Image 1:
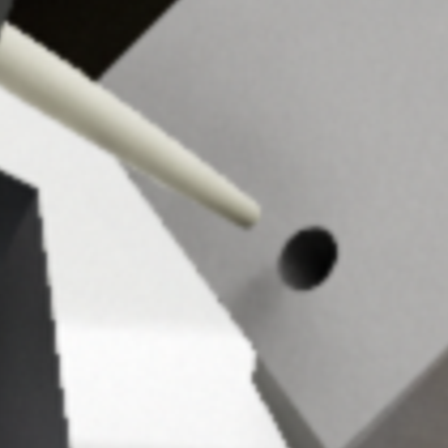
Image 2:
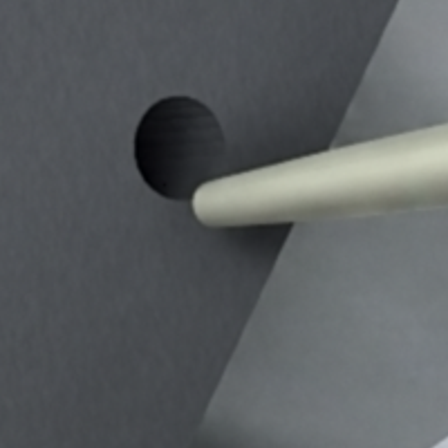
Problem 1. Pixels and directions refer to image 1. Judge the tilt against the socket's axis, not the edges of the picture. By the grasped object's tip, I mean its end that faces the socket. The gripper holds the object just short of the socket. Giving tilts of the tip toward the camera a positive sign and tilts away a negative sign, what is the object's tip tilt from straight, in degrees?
-6°
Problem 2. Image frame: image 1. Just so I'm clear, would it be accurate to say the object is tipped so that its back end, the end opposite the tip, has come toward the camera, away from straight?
Yes
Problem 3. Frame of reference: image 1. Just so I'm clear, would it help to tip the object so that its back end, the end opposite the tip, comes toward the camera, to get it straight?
No
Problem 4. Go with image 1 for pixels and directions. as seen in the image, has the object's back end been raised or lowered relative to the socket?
it's been lowered.
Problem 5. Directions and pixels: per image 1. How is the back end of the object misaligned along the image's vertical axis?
Tilted down
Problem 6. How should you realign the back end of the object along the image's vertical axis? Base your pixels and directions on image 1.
Tilt it up
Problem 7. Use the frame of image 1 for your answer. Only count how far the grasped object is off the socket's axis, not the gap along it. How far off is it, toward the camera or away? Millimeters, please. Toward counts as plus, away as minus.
-3.9 mm
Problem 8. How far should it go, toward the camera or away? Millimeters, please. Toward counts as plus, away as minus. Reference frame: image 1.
+3.9 mm
